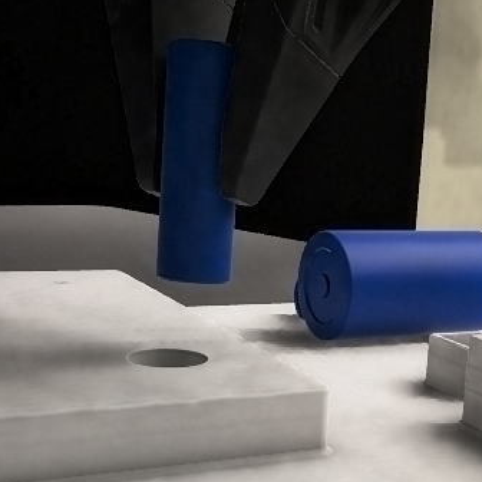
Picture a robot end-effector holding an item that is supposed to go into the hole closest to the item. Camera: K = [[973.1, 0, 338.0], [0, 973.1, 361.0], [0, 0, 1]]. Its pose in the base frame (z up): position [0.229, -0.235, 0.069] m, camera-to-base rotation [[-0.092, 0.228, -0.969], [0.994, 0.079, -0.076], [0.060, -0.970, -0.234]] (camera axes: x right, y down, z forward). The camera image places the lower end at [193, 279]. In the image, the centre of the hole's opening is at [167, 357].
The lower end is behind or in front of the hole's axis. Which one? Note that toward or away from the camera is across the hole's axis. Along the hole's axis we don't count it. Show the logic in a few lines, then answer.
Lower end at [193, 279], hole at [167, 357]
Gap along the axis ≈ 15.4 mm
Pushed straight in, it lands at [191, 348]
Its miss has a component of 9.0 px away from the viewer
Scale that way ≈ 1.07 px/mm
Offset = 9.0 / 1.07 = 8.4 mm
=> Behind
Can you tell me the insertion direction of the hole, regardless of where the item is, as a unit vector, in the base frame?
[0.00, 0.00, -1.00]
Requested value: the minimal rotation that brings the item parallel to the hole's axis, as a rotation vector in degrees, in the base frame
[1, 4, 0]
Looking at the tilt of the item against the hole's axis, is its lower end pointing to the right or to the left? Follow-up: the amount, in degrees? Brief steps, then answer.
Lower end at [193, 279]
30 mm back along its center line: [201, 138]
If it were straight, that would be at [197, 138]
The difference has a component of 5.0 px to the right
At about 4.8 px/mm, that's 5.0 / 4.8 = 1.0 mm
Its top leans asin(1.0 / 30) = 2° that way, so its lower end points to the left
=> Left, 2°
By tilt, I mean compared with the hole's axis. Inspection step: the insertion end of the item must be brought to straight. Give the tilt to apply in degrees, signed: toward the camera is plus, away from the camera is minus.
-4°
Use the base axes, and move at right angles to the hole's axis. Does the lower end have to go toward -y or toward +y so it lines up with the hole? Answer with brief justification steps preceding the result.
Move to the right ≈ -5.1 mm, along [-0.24, 0.97, 0.00]
Move away from the viewer ≈ -8.4 mm, along [-0.97, -0.24, 0.00]
y: -5.1 × 0.97 + -8.4 × -0.24 = -2.9 mm
=> -y
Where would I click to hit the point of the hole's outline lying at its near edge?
[166, 367]
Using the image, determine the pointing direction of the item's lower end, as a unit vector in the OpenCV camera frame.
[-0.08, 0.98, 0.17]
